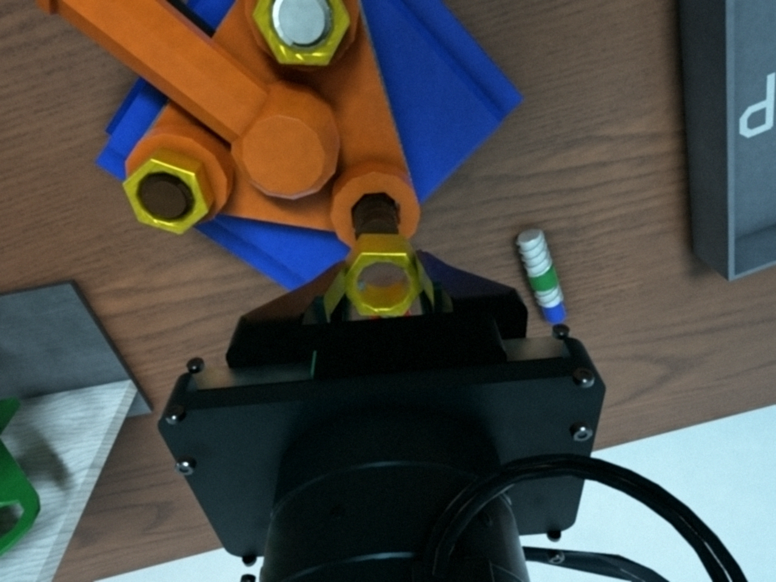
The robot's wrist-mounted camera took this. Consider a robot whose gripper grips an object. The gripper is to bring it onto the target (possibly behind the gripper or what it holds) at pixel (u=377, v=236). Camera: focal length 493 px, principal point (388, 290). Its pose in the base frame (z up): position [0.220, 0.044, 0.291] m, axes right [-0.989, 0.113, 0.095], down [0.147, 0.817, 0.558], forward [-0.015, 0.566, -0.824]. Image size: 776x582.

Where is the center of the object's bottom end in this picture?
(381, 265)
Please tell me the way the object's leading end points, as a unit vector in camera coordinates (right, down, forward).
[-0.03, -0.56, 0.83]
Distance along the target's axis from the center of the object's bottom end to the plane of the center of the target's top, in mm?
20.1 mm
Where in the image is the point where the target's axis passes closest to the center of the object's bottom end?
(381, 258)
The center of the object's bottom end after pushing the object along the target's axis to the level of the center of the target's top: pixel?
(378, 242)
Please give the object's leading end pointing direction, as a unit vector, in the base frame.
[-0.07, 0.01, -1.00]
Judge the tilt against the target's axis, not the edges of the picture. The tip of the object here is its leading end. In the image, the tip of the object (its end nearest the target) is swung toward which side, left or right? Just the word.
right
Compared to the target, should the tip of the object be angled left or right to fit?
Left.
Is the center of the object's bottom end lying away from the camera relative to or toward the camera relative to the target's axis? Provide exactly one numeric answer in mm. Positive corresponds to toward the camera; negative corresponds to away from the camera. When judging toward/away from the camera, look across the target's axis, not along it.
-3.2
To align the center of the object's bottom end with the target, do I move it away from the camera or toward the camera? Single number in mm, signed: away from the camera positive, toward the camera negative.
-3.2
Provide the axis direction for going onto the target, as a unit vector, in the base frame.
[0.00, 0.00, -1.00]
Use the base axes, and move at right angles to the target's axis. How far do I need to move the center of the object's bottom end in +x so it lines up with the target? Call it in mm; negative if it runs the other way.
-0.1
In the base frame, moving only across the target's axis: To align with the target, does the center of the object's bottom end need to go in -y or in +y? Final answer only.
-y
